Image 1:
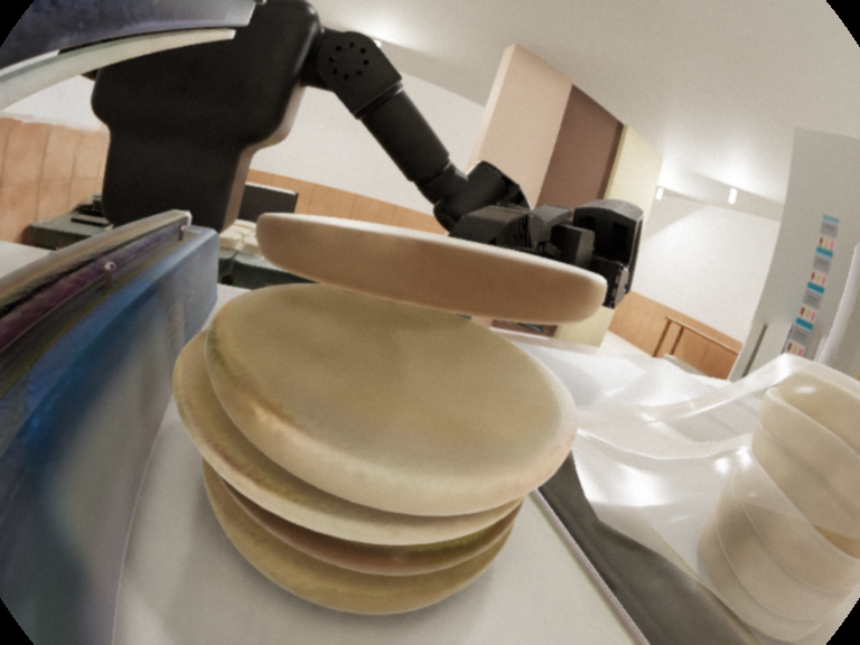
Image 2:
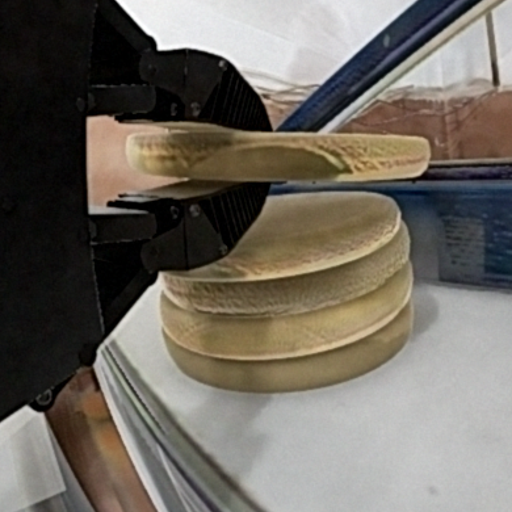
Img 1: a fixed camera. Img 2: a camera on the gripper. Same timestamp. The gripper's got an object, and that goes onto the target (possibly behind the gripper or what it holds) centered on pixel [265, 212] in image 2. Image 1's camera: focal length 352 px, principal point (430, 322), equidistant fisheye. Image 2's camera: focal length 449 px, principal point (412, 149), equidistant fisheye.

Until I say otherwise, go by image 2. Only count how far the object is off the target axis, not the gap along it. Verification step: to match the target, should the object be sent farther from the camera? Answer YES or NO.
YES

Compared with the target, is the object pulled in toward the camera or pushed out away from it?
Pulled in

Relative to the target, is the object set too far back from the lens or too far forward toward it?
Too far forward toward the lens, 24.9 mm.

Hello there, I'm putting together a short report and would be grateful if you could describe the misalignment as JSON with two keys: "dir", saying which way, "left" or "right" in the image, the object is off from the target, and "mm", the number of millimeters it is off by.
{"dir": "right", "mm": 7.6}

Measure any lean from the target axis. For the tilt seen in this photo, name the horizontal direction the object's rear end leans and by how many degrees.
Right, 7°
